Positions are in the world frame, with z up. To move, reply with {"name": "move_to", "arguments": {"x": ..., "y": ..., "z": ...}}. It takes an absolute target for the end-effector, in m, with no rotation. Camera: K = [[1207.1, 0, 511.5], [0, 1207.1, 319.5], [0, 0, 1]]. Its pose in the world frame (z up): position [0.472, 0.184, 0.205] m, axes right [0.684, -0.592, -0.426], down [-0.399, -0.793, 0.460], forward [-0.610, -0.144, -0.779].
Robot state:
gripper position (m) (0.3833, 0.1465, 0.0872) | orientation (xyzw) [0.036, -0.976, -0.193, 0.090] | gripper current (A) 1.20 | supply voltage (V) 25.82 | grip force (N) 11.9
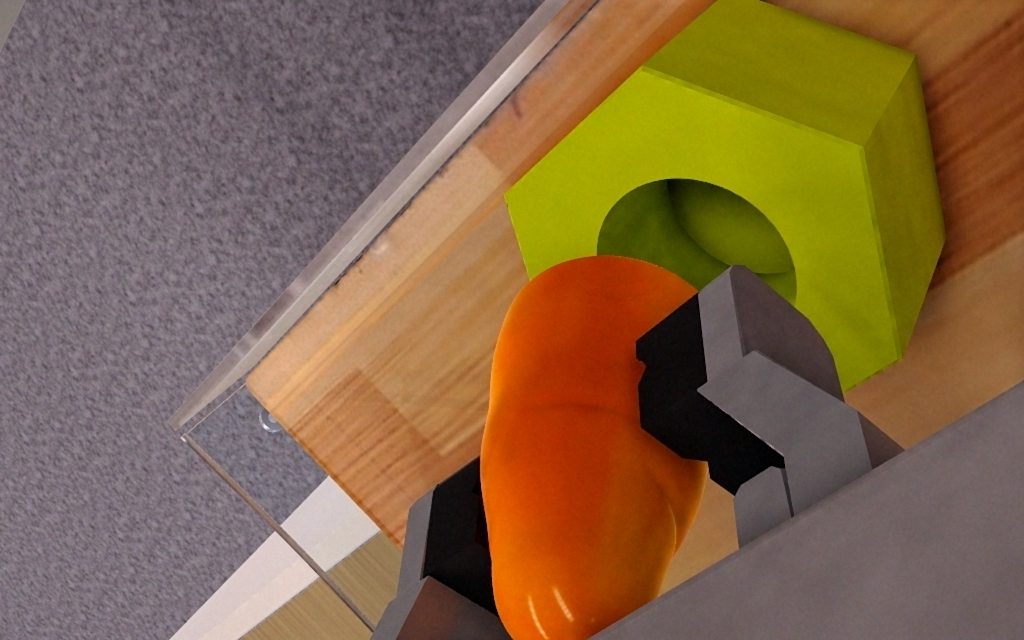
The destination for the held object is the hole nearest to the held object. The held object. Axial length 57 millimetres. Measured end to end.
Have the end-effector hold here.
{"name": "move_to", "arguments": {"x": 0.3833, "y": 0.1465, "z": 0.0872}}
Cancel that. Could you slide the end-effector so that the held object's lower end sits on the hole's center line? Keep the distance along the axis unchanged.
{"name": "move_to", "arguments": {"x": 0.3831, "y": 0.1444, "z": 0.0872}}
